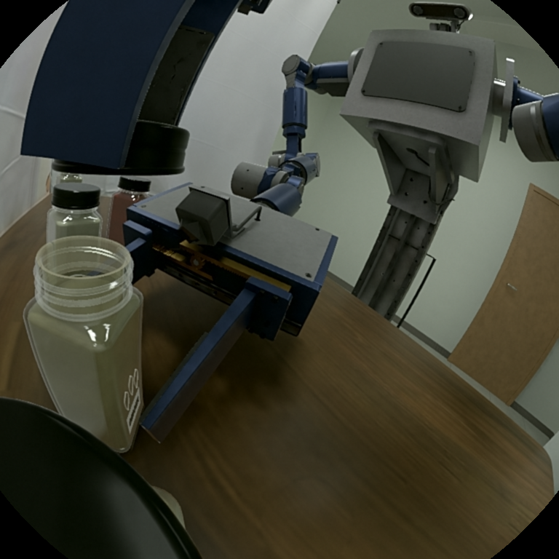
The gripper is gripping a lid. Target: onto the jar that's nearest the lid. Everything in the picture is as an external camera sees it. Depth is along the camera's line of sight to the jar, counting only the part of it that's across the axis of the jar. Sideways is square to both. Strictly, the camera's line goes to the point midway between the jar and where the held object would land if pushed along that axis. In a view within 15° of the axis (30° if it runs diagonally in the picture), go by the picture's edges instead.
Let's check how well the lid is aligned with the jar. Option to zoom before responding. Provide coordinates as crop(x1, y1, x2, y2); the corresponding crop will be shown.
crop(0, 100, 270, 370)
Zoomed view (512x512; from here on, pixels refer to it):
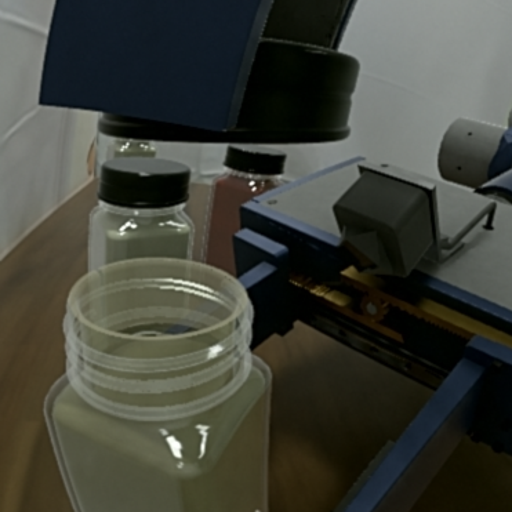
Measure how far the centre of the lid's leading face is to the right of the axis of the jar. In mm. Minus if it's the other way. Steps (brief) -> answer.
Leading end at (224,125), jar at (158,291)
Gap along the axis ≈ 30.1 mm
Pushed straight on, it lands at (198,302)
Its miss has a component of 41.2 px right
Scale that way ≈ 5.22 px/mm
Offset = 41.2 / 5.22 = 7.9 mm
Answer: +7.9
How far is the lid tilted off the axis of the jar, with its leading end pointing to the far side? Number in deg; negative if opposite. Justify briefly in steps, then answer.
If it were straight, the lid would be seen about 86° from end-on
It's seen about 84° from end-on
Its rear end leans 86 - 84 = 2° to the near side, so its leading end points to the far side
Answer: +2
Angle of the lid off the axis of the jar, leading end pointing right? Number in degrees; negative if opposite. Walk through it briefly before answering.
Leading end at (224,125)
10 mm back along its center line: (234,62)
If it were straight, that would be at (240,63)
The difference has a component of 6.5 px left
At about 6.09 px/mm, that's 6.5 / 6.09 = 1.1 mm
Its rear end leans asin(1.1 / 10) = 6° that way, so its leading end points right
Answer: +6
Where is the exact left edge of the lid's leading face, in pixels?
(100,128)
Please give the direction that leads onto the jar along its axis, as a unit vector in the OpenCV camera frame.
[-0.34, 0.87, 0.35]
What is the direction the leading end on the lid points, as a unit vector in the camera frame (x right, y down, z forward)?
[-0.27, 0.86, 0.44]
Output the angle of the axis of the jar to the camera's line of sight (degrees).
66
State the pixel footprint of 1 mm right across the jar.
5.1
